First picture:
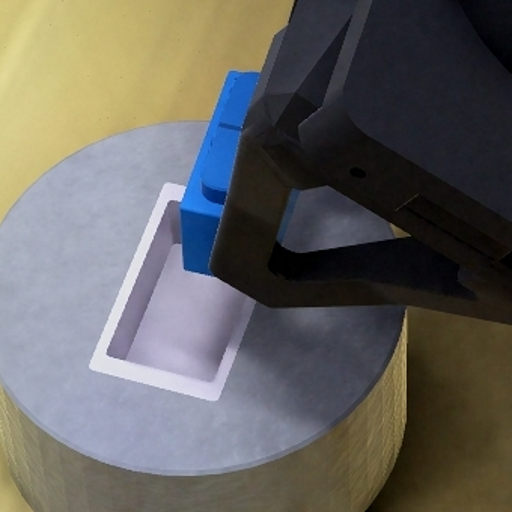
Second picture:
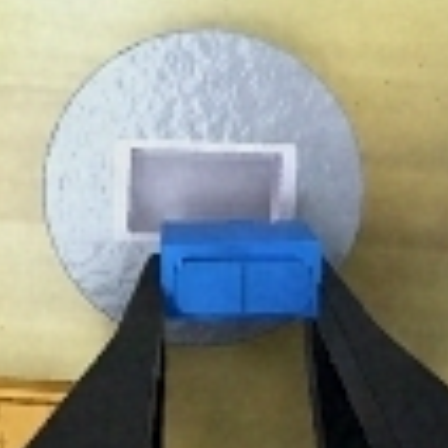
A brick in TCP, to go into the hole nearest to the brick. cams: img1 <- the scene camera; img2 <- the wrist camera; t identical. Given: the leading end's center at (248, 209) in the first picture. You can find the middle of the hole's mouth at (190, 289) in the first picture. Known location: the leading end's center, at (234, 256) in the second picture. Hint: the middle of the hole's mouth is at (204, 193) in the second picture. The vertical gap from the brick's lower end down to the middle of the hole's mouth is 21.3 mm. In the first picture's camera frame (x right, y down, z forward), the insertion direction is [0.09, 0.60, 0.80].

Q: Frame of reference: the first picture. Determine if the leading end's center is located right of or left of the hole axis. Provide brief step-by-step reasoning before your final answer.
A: Leading end at (248, 209), hole at (190, 289)
Gap along the axis ≈ 21.3 mm
Pushed straight in, it lands at (253, 276)
Its miss has a component of 63.2 px right
Scale that way ≈ 5.42 px/mm
Offset = 63.2 / 5.42 = 11.7 mm
Final answer: right
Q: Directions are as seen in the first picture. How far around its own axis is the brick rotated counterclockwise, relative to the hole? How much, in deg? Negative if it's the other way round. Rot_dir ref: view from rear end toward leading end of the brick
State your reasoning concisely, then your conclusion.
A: Across its leading end, its midline runs from (207, 200) to (290, 218)
Matched to the hole, that would run from (207, 199) to (290, 220)
So it's rolled about 2° counterclockwise
Final answer: 2
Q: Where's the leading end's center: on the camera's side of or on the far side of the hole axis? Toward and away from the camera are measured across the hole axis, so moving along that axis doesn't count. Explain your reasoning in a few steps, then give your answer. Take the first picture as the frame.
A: Leading end at (248, 209), hole at (190, 289)
Gap along the axis ≈ 21.3 mm
Pushed straight in, it lands at (253, 276)
Its miss has a component of 7.9 px away from the camera
Scale that way ≈ 4.46 px/mm
Offset = 7.9 / 4.46 = 1.8 mm
Final answer: far side
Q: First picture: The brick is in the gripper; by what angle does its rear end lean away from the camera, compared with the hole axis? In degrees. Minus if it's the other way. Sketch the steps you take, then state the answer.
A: If it were straight, the brick would be seen about 36° from end-on
It's seen about 35° from end-on
Its rear end leans 36 - 35 = 1° towards the camera, so its leading end points away from the camera
Final answer: -1
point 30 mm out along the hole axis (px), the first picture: (181, 194)
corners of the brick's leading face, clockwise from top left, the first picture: (231, 132), (314, 150), (266, 289), (182, 270)
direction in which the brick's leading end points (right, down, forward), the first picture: [0.07, 0.59, 0.80]
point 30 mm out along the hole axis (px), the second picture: (210, 217)
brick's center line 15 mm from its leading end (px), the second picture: (240, 275)
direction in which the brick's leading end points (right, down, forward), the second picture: [-0.12, -0.17, 0.98]
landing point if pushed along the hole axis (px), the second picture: (227, 235)
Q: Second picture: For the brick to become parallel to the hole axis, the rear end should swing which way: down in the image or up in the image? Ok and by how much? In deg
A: 1 degree up
